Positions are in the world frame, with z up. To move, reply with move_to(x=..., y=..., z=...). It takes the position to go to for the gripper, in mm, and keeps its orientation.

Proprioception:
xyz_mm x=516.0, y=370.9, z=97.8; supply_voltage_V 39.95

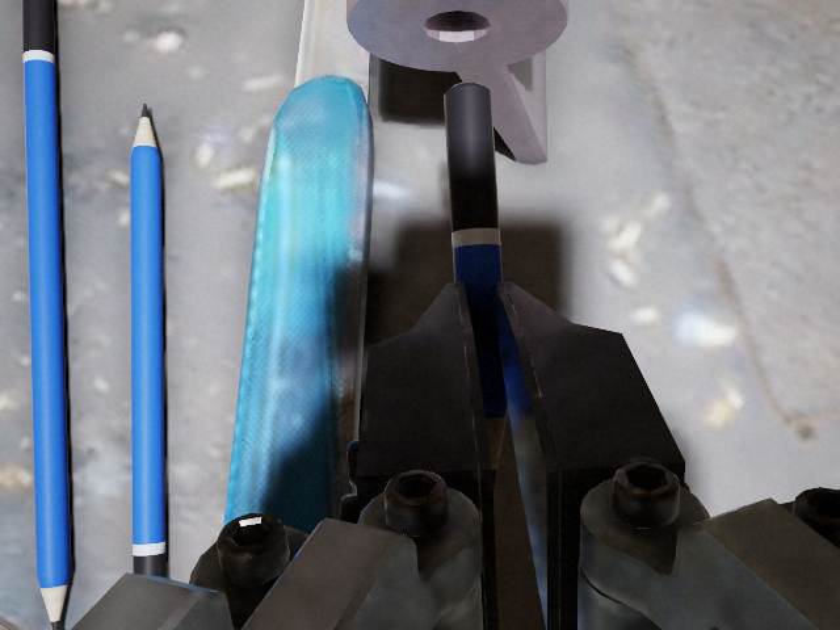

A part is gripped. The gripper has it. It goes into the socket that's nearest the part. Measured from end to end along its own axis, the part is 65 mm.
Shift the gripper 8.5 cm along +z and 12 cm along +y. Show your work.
Now at x=516.0, y=370.9, z=97.8
Move by x=0.0, y=120.0, z=85.0
x: 516.0 + 0.0 = 516.0
y: 370.9 + 120.0 = 490.9
z: 97.8 + 85.0 = 182.8
Answer: move_to(x=516.0, y=490.9, z=182.8)

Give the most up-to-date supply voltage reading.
39.95 V
